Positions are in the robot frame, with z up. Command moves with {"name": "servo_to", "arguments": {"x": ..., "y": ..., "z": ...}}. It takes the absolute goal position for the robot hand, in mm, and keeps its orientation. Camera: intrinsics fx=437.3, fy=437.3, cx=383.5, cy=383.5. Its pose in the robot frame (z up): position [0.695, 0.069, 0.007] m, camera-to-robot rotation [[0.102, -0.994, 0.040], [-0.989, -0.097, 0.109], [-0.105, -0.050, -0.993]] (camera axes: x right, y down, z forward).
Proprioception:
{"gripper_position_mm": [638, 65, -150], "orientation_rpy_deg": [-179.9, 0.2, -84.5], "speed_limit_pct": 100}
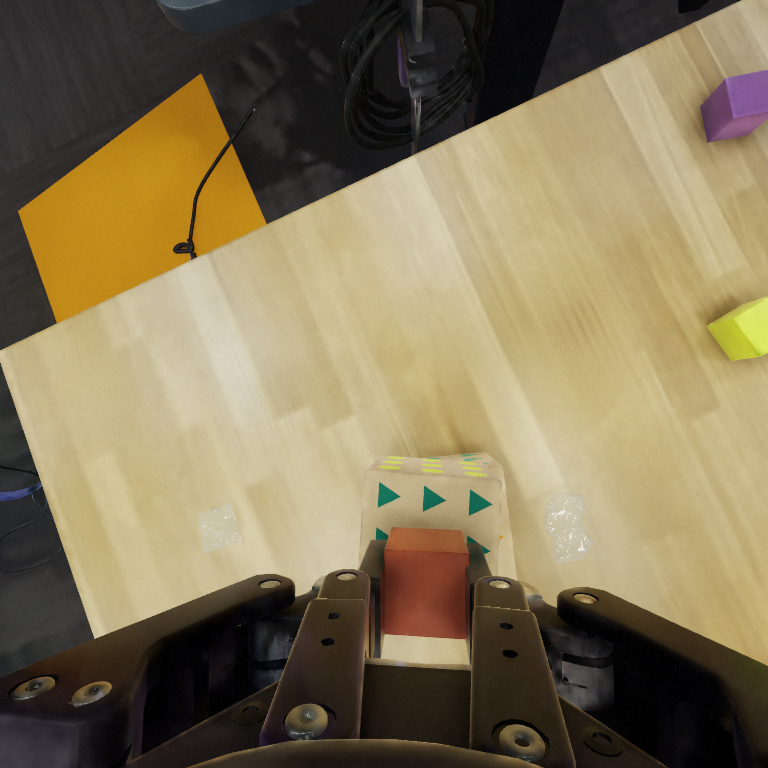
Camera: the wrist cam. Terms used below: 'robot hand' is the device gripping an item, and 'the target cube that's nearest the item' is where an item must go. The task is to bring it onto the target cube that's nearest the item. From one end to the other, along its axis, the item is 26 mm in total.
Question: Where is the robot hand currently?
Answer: [638, 65, -150]
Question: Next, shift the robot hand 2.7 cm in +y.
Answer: {"name": "servo_to", "arguments": {"x": 638, "y": 92, "z": -150}}
